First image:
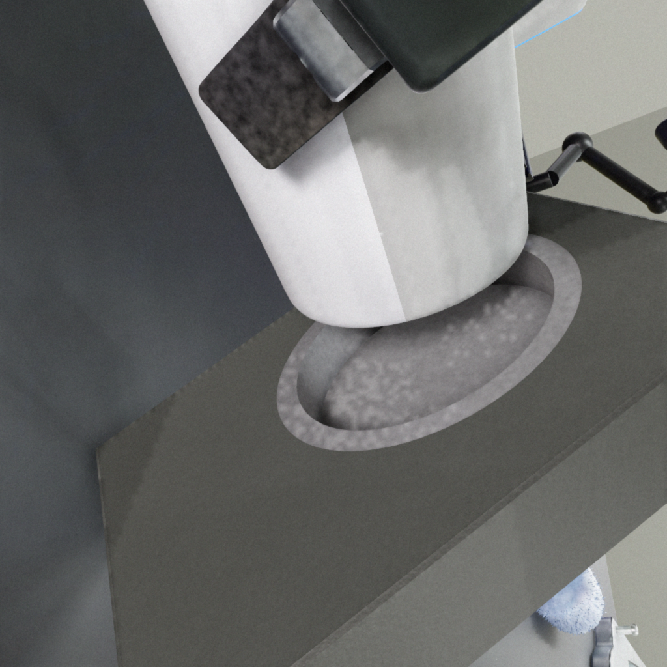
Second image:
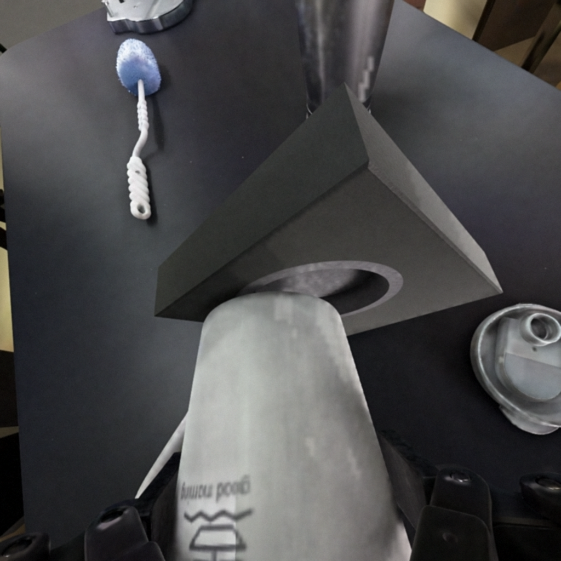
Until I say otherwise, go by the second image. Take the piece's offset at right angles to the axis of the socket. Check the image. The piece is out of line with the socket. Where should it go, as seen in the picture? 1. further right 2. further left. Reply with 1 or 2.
1

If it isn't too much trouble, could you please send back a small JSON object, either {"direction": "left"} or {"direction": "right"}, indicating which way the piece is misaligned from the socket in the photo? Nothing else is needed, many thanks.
{"direction": "left"}

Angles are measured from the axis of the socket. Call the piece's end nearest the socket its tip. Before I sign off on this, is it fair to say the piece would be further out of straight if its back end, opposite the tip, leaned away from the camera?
No

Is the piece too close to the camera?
No.

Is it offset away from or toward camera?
Away
